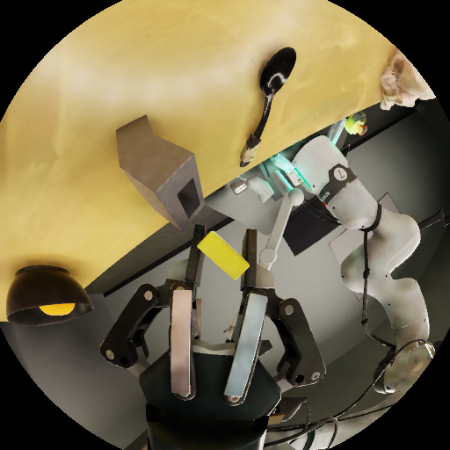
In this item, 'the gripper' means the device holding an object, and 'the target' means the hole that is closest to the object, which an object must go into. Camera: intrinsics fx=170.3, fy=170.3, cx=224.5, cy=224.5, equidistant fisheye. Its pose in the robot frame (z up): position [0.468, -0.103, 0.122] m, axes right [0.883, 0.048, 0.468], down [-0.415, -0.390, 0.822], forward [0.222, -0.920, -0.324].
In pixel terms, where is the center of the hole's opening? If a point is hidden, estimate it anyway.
(190, 200)

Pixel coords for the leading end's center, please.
(206, 237)

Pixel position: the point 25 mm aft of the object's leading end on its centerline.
(235, 264)

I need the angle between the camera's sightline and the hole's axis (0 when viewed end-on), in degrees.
65°

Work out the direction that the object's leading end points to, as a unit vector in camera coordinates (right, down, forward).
[-0.73, -0.68, 0.05]

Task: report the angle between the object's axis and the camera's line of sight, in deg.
85°

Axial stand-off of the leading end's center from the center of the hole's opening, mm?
21.1 mm

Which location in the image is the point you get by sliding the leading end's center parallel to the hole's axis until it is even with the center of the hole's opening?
(180, 218)

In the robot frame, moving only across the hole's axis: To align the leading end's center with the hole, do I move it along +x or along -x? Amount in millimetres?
+x, 10.3 mm

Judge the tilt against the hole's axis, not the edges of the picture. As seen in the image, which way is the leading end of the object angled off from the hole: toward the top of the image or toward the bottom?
top

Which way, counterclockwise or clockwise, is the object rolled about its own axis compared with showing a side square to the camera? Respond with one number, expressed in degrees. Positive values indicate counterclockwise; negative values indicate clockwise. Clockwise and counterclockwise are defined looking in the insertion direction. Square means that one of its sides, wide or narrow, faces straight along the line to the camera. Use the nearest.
5

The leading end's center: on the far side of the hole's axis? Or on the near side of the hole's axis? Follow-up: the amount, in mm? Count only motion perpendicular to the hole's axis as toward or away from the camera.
far side, 3.9 mm

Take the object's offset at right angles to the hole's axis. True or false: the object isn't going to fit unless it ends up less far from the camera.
True

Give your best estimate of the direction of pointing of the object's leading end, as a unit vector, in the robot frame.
[-0.36, 0.18, -0.92]

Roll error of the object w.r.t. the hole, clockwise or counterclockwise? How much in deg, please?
counterclockwise, 14°

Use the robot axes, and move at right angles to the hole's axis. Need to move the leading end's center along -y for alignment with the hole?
no

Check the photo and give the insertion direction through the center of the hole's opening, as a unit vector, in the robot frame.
[-0.46, 0.00, -0.89]

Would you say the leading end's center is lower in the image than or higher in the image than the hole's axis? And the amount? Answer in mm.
lower, 13.4 mm

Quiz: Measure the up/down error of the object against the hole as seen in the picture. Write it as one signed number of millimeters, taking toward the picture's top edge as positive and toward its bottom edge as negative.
-13.4 mm

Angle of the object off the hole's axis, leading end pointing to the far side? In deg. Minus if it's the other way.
-8

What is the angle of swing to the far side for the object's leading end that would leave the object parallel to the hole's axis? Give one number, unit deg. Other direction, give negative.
8
